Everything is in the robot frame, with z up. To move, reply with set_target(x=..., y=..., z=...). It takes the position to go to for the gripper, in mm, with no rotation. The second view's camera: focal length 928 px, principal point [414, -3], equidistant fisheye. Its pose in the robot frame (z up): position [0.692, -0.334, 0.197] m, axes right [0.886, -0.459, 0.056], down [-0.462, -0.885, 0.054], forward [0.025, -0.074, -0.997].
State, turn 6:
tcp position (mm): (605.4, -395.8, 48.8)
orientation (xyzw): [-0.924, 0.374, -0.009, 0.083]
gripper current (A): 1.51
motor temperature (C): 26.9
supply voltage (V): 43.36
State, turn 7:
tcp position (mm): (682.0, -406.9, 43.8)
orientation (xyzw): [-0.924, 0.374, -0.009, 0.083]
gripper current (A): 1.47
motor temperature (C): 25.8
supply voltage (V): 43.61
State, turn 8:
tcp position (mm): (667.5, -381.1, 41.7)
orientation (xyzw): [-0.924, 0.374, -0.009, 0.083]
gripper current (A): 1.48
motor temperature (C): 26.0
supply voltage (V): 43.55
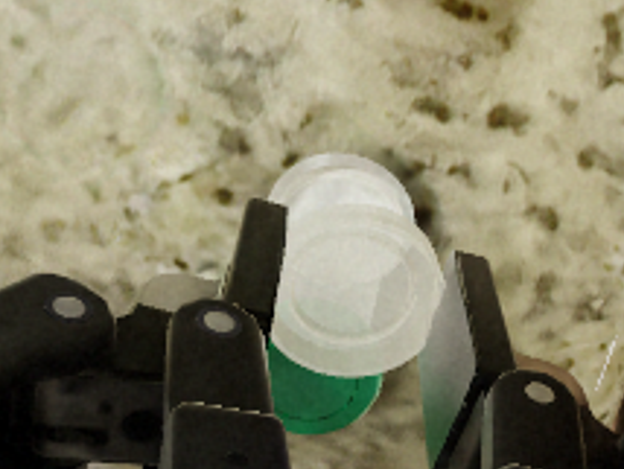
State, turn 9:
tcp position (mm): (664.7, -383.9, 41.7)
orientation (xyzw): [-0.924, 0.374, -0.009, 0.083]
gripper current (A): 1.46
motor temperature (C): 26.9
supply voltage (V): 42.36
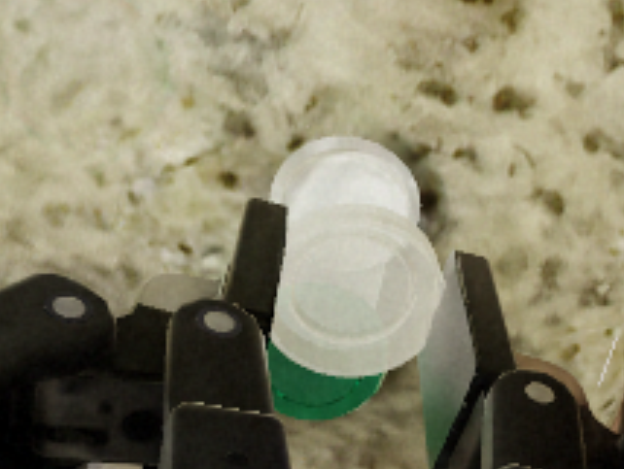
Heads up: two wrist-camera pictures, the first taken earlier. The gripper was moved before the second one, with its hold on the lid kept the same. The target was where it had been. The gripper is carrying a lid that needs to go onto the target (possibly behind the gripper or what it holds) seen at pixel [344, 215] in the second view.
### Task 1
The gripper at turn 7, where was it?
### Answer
(682.0, -406.9, 43.8)

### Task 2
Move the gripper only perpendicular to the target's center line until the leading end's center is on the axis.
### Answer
set_target(x=664.5, y=-380.7, z=41.7)
